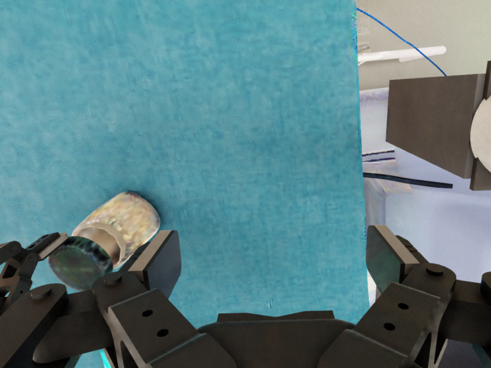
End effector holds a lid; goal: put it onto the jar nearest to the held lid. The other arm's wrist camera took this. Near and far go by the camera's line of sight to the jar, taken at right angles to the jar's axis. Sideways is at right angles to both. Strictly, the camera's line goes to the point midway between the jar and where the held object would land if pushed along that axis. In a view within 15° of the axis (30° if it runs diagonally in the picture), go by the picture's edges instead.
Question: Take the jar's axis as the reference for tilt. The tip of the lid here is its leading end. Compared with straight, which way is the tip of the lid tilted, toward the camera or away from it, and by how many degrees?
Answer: Toward the camera, 14°
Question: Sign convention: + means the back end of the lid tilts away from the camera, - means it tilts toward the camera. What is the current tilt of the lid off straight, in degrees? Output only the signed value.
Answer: +14
